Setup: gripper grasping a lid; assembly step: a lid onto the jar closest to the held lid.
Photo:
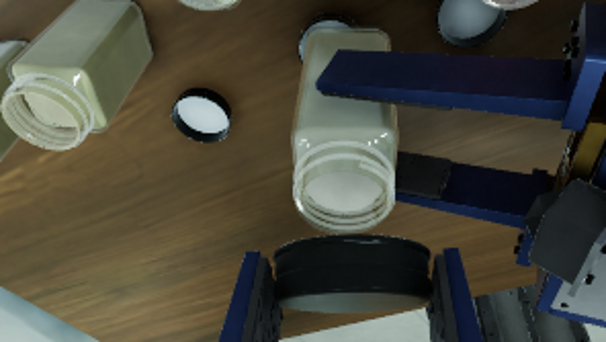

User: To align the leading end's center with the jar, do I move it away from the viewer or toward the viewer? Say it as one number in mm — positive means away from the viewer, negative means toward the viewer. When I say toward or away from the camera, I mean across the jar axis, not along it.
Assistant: 22
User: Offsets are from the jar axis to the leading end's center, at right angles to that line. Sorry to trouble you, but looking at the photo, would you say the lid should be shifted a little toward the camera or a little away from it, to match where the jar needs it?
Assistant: away
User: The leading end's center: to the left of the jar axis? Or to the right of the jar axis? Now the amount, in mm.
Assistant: Right, 3 mm
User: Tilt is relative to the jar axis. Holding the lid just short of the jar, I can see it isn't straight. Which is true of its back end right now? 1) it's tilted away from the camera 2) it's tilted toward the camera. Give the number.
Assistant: 1
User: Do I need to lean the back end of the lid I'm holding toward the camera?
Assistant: Yes.
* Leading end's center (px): (351, 255)
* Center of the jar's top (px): (343, 205)
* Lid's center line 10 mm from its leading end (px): (352, 293)
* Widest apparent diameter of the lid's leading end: 157 px
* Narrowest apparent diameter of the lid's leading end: 38 px
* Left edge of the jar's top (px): (294, 204)
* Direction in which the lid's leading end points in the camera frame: [-0.01, -0.94, 0.34]
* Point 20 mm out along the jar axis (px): (342, 248)
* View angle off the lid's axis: 76.3 degrees
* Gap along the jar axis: 39 mm
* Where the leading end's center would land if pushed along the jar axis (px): (352, 158)
